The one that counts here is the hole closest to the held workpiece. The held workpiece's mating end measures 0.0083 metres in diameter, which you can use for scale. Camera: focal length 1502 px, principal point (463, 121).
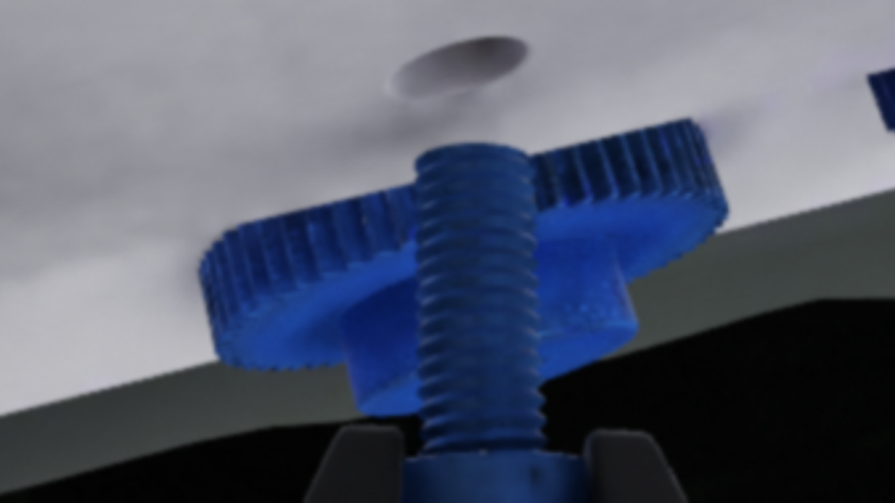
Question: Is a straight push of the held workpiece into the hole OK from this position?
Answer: No. Tilt the held workpiece's tail end 14 degrees right and 2 degrees away from the camera, pivoting on its leading end. Move the held workpiece 1 mm right and 6 mm toward the camera. Then slide it straight in.
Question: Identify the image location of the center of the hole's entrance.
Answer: (458, 71)
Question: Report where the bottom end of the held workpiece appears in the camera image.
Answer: (474, 161)
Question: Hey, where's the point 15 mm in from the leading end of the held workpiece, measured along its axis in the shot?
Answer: (482, 382)
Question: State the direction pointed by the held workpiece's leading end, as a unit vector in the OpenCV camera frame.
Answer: [-0.03, -0.94, 0.33]
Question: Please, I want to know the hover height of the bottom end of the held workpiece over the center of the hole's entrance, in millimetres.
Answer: 4
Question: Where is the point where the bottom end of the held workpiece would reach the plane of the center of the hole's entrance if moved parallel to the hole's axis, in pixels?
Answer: (457, 104)
